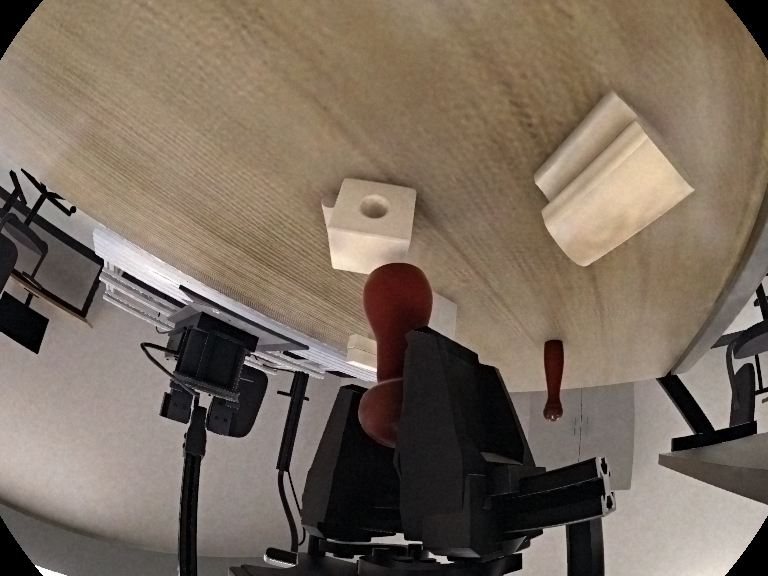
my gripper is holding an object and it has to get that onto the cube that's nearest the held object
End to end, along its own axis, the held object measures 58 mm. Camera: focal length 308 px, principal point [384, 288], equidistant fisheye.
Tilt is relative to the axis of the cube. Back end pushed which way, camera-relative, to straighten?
Away from the camera.
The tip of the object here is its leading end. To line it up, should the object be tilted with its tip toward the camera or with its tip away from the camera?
Tilt it 13° with its tip toward the camera.
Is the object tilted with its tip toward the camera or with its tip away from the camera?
It's tilted 13° with its tip away from the camera.
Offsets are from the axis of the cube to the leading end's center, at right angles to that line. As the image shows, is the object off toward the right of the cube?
Yes
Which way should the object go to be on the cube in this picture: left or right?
left
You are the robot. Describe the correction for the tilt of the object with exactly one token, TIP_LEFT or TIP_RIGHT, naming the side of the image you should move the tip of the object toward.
TIP_RIGHT
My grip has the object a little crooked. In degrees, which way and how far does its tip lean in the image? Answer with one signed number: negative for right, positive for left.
11°
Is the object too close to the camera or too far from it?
Too close
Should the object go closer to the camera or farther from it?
Farther
